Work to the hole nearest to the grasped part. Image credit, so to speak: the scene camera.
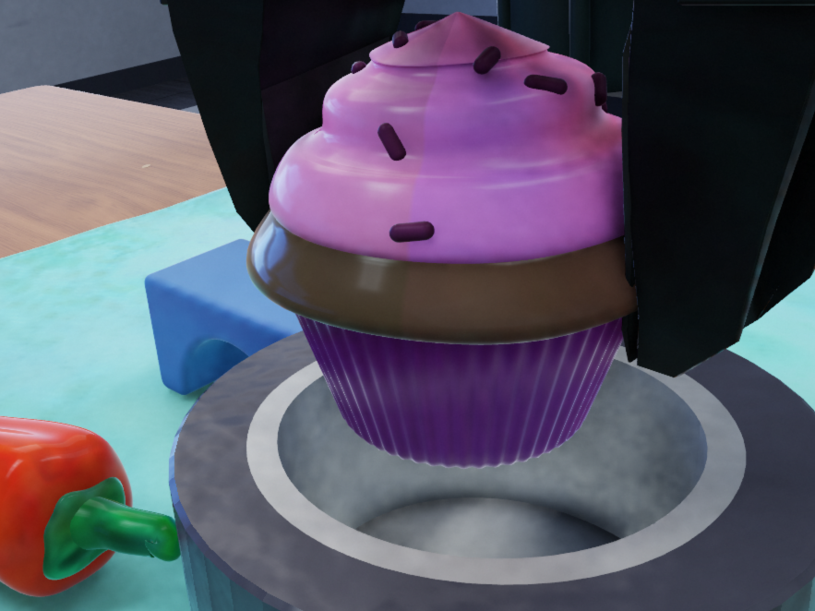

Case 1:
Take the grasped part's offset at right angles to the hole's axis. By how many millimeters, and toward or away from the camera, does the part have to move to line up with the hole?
0.8 mm away from the camera.

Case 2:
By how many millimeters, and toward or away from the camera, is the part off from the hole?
0.8 mm toward the camera.

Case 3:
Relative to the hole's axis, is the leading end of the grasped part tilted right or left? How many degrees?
Left, 1.2°

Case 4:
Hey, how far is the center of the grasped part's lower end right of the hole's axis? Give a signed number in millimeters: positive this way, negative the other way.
-2.6

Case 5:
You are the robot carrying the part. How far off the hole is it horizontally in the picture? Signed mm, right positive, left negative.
-2.6 mm

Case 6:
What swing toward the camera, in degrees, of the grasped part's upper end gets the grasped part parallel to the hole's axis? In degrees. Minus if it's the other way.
1.1

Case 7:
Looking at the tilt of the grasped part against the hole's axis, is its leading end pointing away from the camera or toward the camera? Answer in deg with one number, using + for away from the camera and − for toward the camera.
-1.1

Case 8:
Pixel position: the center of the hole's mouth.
(480, 425)

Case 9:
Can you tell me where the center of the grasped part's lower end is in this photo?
(459, 409)

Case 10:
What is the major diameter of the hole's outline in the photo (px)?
429 px

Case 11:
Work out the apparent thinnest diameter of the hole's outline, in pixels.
221 px

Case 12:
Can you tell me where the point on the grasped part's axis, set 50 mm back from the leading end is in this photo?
(456, 17)

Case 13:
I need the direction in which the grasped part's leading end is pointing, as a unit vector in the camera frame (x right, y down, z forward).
[0.09, 0.93, 0.36]

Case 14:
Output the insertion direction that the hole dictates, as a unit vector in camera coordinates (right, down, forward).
[0.12, 0.92, 0.37]

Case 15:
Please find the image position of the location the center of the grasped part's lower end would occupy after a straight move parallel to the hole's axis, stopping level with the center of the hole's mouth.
(460, 428)

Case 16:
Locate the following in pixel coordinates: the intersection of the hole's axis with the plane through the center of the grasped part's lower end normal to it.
(480, 406)
